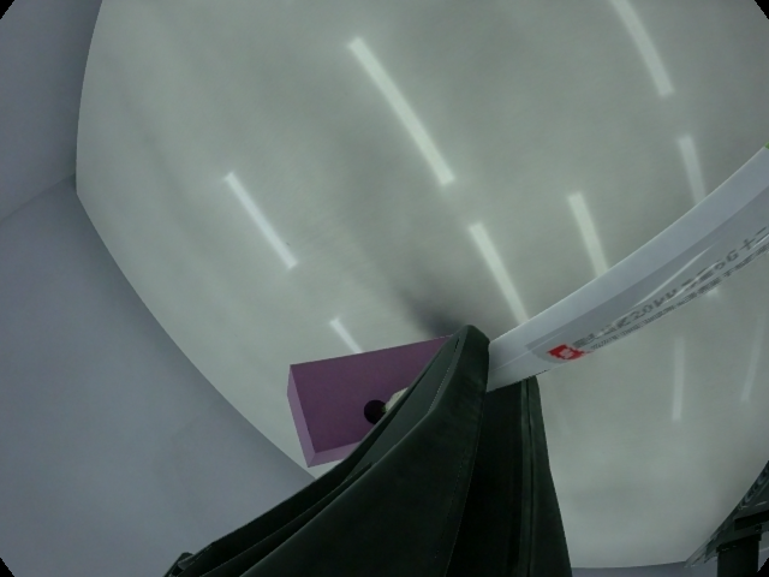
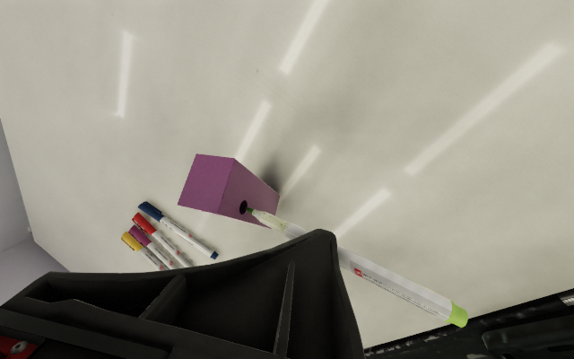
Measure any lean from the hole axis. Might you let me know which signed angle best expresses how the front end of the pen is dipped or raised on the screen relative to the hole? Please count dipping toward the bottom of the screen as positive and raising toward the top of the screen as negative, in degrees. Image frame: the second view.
-13.4°
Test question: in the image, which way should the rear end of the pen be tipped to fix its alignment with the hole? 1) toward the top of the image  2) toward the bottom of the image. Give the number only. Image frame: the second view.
1
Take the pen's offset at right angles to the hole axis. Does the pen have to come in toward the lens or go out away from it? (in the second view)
in
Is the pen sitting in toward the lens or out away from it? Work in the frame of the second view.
out
